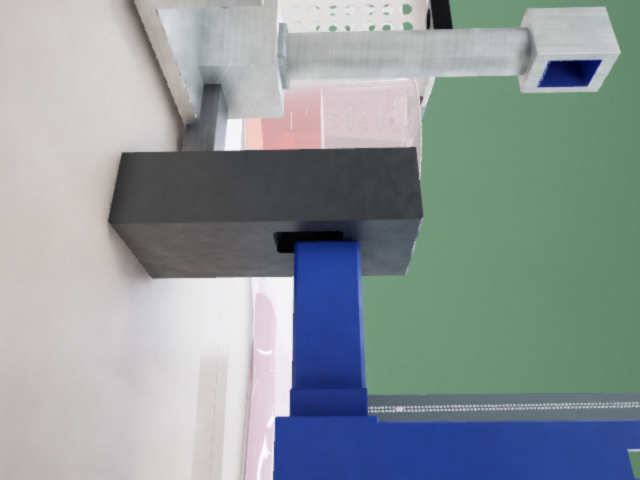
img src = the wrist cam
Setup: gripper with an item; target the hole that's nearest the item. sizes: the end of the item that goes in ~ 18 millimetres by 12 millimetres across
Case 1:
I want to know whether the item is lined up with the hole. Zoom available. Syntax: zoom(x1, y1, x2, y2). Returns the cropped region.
zoom(180, 190, 470, 480)
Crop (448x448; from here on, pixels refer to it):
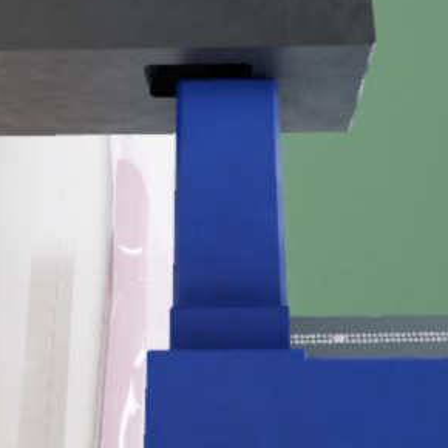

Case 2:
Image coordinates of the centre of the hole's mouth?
(199, 80)

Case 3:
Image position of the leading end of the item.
(227, 90)

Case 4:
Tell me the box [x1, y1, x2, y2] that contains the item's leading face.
[176, 74, 278, 105]

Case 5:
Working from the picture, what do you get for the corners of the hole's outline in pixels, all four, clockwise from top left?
(143, 64), (252, 63), (251, 96), (150, 97)

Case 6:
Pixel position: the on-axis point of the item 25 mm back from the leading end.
(229, 222)

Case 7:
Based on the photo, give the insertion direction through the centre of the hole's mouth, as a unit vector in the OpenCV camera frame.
[0.00, -0.89, 0.46]

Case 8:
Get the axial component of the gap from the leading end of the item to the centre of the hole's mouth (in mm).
1.2

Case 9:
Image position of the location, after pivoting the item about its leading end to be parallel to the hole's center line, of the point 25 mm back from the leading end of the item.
(229, 222)

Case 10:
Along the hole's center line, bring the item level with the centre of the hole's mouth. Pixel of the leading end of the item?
(227, 84)

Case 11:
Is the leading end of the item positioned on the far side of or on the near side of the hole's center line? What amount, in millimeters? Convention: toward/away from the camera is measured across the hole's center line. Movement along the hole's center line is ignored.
1.6 mm to the far side

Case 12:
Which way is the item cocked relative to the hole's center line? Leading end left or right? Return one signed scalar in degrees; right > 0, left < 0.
0
